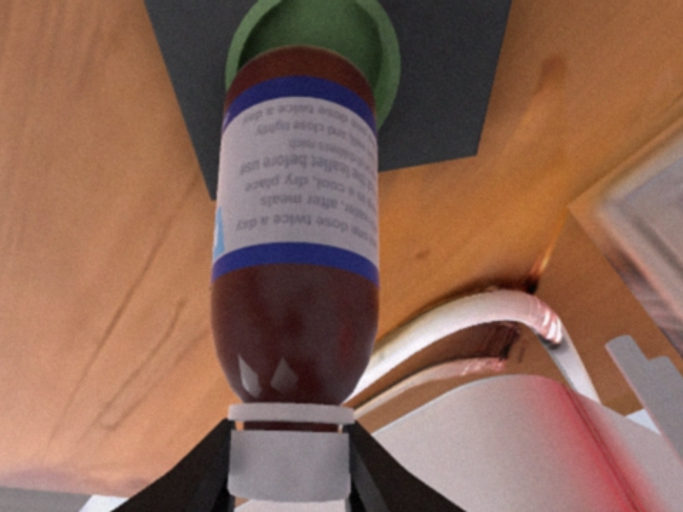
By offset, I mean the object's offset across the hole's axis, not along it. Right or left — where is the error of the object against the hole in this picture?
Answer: Left

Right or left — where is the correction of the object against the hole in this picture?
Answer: Right

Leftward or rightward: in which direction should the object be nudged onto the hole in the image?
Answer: Rightward

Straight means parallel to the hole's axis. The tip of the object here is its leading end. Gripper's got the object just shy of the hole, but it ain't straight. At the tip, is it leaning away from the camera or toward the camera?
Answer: Toward

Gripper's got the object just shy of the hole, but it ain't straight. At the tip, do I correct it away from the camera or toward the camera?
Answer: Away

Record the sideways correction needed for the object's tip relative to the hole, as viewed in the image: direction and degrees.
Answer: Left, 12°
